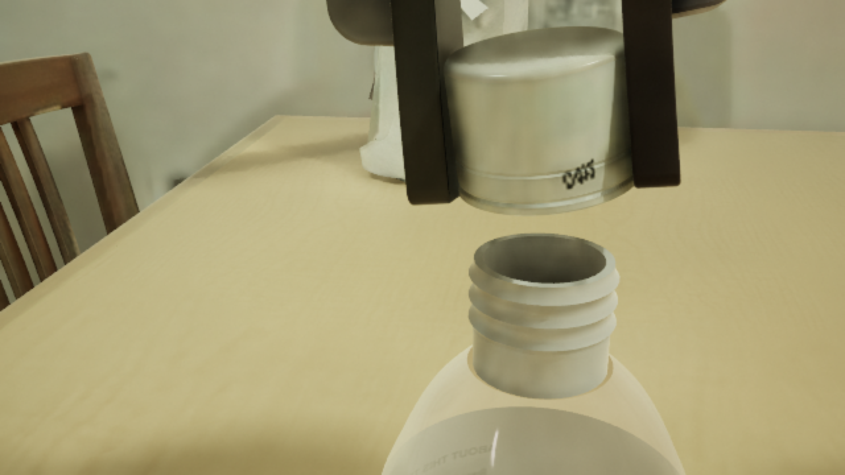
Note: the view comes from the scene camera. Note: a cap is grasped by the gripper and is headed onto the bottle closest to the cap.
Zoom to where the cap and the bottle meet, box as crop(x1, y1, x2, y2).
crop(350, 0, 700, 350)
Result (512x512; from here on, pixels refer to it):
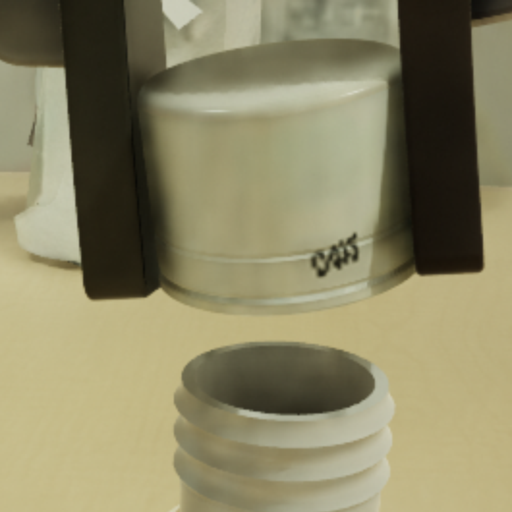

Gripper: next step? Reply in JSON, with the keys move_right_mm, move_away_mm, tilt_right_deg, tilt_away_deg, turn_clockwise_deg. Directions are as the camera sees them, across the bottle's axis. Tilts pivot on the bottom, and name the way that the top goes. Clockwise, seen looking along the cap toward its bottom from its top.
{"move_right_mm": -0.1, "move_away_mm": -3.3, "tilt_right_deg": 8, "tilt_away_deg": 4, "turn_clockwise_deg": 0}
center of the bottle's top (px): [284, 377]
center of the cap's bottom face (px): [290, 261]
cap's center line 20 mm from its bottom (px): [273, 98]
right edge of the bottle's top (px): [390, 382]
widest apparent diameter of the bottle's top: 210 px
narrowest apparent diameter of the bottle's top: 80 px
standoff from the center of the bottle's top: 0.0137 m
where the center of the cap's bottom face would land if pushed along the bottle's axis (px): [285, 367]
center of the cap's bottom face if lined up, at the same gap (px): [288, 270]
